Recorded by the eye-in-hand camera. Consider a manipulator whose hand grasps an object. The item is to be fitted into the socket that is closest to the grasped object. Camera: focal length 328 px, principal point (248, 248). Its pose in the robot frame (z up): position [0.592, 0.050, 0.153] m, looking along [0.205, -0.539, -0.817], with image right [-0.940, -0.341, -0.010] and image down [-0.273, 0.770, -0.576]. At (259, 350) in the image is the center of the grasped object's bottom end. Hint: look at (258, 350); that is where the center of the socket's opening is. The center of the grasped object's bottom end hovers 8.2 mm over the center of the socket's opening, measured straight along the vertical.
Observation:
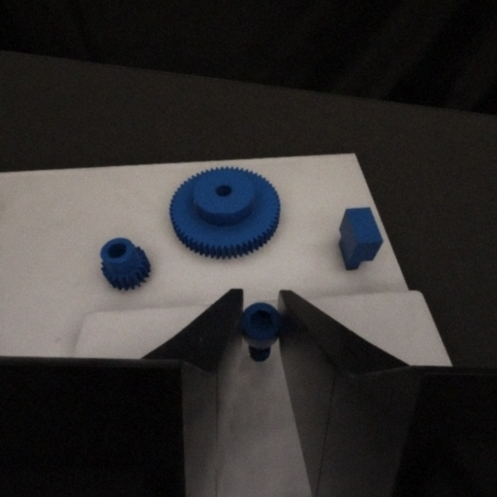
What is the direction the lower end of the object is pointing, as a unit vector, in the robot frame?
[-0.01, 0.01, -1.00]
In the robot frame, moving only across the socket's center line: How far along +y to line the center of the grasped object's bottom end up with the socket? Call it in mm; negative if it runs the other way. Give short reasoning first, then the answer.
Move right ≈ -0.3 mm, along [-0.96, -0.27, 0.00]
Move farther from the camera ≈ 2.7 mm, along [0.27, -0.96, 0.00]
y: -0.3 × -0.27 + 2.7 × -0.96 = -2.5 mm
=> -2.5
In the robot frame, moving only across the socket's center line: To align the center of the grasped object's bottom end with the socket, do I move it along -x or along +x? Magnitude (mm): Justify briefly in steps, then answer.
Move right ≈ -0.3 mm, along [-0.96, -0.27, 0.00]
Move farther from the camera ≈ 2.7 mm, along [0.27, -0.96, 0.00]
x: -0.3 × -0.96 + 2.7 × 0.27 = 1.0 mm
=> +x, 1.0 mm
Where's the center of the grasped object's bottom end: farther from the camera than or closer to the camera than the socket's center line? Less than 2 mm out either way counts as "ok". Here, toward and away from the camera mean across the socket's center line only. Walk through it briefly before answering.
Lower end at (259, 350), socket at (258, 350)
Gap along the axis ≈ 8.2 mm
Pushed straight in, it lands at (259, 357)
Its miss has a component of 6.8 px closer to the camera
Scale that way ≈ 2.49 px/mm
Offset = 6.8 / 2.49 = 2.7 mm
=> closer
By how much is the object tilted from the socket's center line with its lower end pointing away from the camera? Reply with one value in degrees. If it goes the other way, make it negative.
-1
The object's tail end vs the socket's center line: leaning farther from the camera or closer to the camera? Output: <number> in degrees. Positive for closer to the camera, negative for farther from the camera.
-1
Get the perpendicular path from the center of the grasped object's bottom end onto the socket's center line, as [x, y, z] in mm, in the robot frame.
[1.0, -2.6, 0.0]
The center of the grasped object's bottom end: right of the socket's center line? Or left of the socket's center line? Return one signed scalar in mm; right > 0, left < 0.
0.3
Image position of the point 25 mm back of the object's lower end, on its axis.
(260, 324)
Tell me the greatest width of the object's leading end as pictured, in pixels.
22 px
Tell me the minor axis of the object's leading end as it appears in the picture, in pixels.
21 px
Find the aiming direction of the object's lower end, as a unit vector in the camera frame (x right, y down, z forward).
[0.01, 0.59, 0.81]
